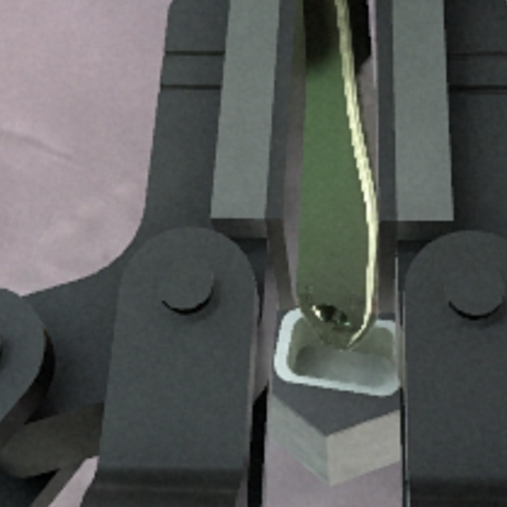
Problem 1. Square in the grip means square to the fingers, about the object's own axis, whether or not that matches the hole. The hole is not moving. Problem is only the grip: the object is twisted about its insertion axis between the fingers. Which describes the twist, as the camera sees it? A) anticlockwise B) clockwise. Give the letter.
B
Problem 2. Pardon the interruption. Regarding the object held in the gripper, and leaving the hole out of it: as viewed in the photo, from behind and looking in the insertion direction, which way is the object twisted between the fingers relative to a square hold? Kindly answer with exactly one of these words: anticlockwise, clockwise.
clockwise
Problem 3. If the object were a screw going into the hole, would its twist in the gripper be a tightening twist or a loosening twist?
It would be a tightening twist of 19 degrees.
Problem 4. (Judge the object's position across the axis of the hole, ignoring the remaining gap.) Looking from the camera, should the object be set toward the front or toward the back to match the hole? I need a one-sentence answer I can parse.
It should be set toward the front.
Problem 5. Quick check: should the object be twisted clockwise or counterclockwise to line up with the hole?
counterclockwise
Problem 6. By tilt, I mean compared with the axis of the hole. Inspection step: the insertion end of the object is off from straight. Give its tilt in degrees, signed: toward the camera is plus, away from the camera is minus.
5°
